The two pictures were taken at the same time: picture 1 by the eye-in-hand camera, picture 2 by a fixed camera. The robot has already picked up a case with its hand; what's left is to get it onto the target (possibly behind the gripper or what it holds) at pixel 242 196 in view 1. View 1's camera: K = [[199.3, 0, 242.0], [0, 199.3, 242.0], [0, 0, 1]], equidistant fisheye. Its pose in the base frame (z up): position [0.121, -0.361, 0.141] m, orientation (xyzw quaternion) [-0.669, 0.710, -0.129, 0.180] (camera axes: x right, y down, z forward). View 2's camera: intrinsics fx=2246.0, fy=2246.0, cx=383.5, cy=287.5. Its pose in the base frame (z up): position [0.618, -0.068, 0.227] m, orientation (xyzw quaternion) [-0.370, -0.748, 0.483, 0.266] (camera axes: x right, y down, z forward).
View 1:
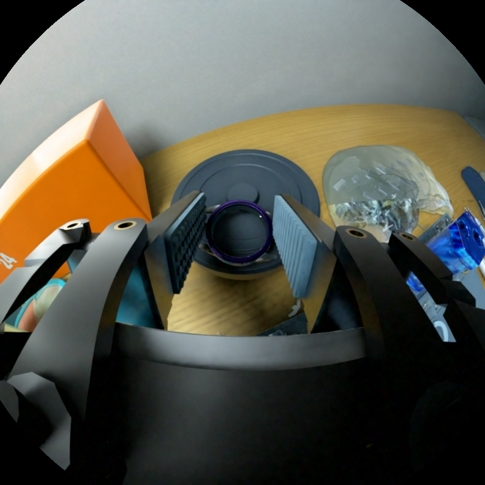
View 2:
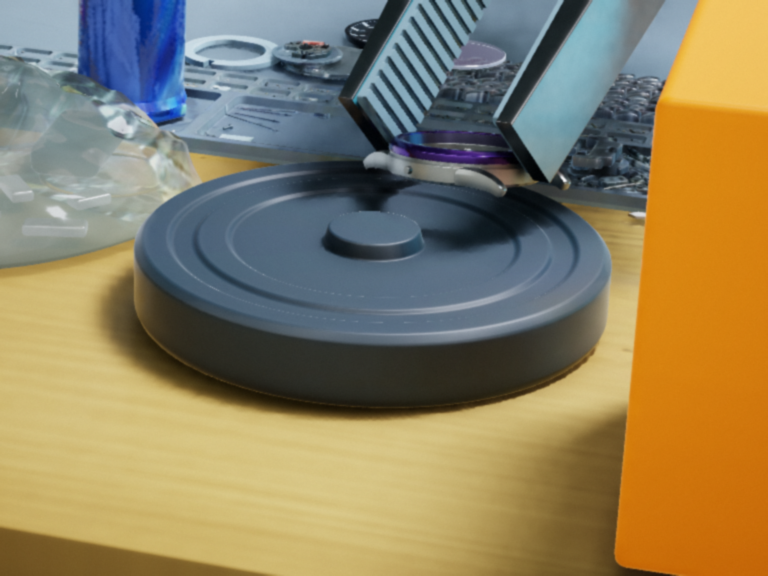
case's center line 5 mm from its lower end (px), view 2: [466, 159]
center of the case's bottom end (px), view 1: [239, 234]
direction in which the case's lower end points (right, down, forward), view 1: [-0.03, 0.27, 0.96]
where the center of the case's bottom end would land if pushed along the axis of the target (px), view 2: [463, 203]
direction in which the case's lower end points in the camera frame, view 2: [-0.05, 0.98, 0.20]

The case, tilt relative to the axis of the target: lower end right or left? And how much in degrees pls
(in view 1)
5° left
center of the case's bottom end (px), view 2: [465, 179]
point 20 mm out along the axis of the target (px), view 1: [240, 177]
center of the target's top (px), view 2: [373, 238]
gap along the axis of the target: 6 mm
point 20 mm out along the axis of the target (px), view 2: [376, 159]
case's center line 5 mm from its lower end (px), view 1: [239, 231]
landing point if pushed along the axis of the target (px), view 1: [240, 239]

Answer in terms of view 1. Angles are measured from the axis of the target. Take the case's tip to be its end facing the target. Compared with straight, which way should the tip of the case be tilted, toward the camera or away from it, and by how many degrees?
Toward the camera, 10°

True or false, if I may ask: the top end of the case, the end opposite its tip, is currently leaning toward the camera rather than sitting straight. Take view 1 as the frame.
True

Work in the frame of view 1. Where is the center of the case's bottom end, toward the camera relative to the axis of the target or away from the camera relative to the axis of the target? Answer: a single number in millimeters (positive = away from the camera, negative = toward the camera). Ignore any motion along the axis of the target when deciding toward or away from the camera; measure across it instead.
-34

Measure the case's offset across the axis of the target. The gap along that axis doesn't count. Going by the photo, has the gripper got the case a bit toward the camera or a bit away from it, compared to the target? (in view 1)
A bit toward the camera, 34 mm.
